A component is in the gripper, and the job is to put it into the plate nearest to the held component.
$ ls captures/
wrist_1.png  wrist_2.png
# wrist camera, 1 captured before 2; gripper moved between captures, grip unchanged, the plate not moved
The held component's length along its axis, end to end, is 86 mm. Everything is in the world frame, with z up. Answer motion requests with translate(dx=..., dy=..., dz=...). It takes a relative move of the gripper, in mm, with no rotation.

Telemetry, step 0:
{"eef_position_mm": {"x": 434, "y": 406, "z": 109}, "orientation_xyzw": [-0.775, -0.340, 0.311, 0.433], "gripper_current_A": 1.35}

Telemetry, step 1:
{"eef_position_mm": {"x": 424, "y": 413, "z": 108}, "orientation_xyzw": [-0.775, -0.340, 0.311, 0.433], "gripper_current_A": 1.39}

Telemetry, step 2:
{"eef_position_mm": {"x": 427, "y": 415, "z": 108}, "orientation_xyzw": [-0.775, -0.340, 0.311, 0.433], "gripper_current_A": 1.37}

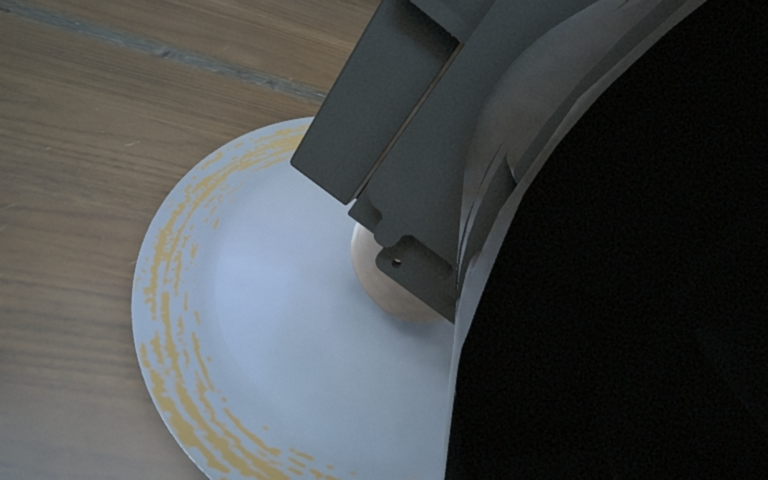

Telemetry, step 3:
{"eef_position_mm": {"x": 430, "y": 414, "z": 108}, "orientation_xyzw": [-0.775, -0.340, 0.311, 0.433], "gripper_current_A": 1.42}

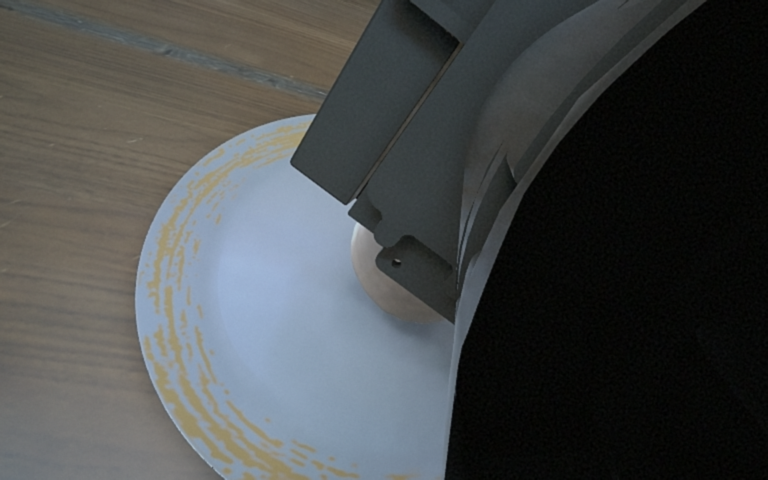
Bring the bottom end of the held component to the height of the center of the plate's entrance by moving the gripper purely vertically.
translate(dx=0, dy=0, dz=-19)

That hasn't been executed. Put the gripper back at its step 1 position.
translate(dx=-6, dy=-1, dz=0)
